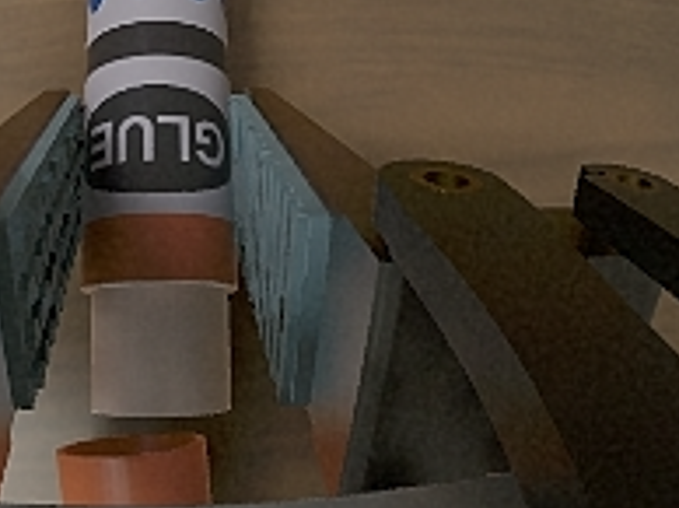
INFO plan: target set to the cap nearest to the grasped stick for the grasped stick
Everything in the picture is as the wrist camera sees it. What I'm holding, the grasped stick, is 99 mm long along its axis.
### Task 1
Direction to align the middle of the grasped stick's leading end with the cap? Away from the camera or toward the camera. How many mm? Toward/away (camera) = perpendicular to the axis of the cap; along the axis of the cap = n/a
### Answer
Can't tell exactly from this view: somewhere between 6.0 mm toward and 12.0 mm away. A closer look or another angle would help.

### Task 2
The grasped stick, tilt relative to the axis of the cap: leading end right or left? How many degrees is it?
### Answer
5 deg left

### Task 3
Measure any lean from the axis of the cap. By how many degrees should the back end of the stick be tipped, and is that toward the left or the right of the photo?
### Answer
5°, toward the left.

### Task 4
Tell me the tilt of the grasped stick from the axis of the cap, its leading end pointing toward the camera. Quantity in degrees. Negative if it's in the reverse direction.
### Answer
1

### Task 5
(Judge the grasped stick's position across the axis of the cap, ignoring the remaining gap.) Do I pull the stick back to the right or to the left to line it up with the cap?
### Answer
left

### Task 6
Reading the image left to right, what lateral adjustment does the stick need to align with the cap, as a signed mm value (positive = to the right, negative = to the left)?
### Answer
-5.8 mm
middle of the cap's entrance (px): (130, 444)
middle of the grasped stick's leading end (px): (161, 410)
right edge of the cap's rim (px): (197, 437)
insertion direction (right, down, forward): [0.10, 0.97, -0.22]
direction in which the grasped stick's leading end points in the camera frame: [0.02, 0.97, -0.23]
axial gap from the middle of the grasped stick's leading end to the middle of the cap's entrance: 6.0 mm
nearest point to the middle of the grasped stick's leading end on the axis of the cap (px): (127, 410)
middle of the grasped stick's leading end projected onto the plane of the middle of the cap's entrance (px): (164, 445)
